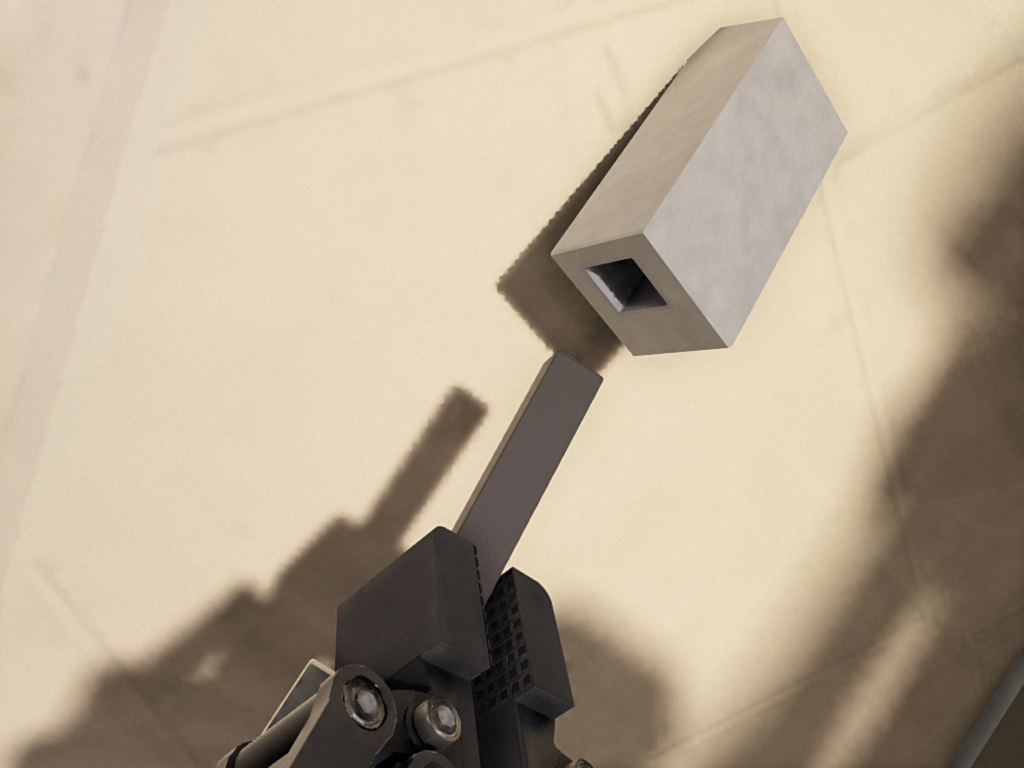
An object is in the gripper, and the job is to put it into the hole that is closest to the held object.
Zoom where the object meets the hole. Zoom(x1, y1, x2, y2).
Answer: zoom(410, 120, 850, 560)
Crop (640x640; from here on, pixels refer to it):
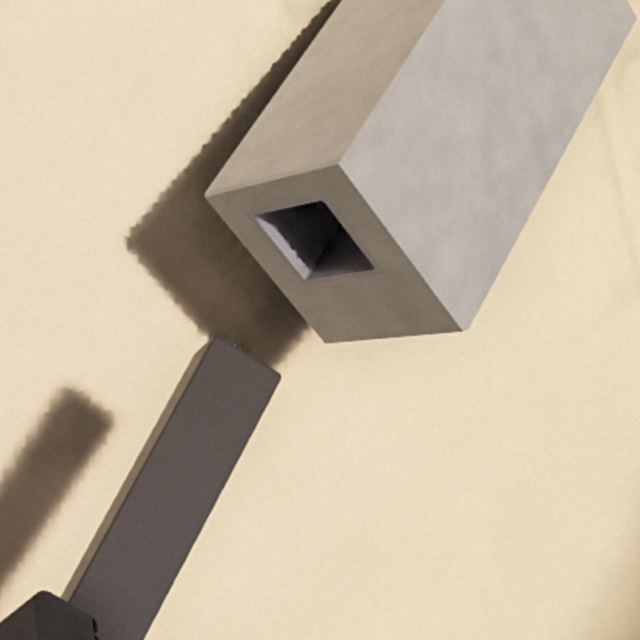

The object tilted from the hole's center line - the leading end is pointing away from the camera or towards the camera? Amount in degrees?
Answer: 11 deg towards

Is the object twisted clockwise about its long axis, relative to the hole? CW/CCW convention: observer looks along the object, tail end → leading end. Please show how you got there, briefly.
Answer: Across its leading end, its midline runs from [205, 341] to [272, 382]
Matched to the hole, that would run from [212, 340] to [264, 383]
So it's rolled about 26° counterclockwise
Final answer: no
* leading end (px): [238, 362]
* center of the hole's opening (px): [313, 242]
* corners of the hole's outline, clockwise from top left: [252, 215], [322, 200], [375, 269], [304, 279]
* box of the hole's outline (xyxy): [252, 200, 375, 279]
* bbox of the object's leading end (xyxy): [195, 332, 284, 389]
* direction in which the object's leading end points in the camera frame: [0.49, -0.84, 0.24]
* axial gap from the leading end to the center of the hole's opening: 16.8 mm
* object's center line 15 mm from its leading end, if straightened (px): [162, 481]
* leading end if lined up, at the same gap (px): [236, 361]
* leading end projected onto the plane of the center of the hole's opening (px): [315, 242]
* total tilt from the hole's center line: 12 deg
